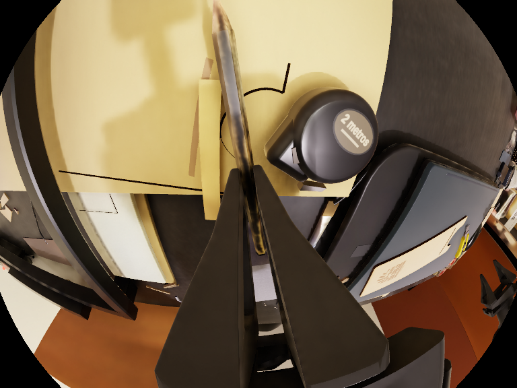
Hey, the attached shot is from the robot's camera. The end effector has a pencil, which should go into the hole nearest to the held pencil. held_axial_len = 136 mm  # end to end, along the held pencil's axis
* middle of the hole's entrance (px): x=261, y=251
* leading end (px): x=261, y=250
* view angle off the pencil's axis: 31 degrees
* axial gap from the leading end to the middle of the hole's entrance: 3.6 mm
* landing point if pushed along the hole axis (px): x=261, y=253
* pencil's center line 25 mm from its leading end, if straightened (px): x=256, y=224
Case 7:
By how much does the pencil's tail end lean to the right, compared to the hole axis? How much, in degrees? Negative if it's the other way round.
0
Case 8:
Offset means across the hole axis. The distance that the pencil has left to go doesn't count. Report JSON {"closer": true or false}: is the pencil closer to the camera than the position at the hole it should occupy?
{"closer": true}
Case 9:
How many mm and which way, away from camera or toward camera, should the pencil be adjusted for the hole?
1.6 mm away from the camera.
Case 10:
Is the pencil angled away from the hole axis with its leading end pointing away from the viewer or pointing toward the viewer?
away
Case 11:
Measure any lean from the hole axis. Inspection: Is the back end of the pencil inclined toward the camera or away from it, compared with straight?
The back end is inclined 7° toward the camera.
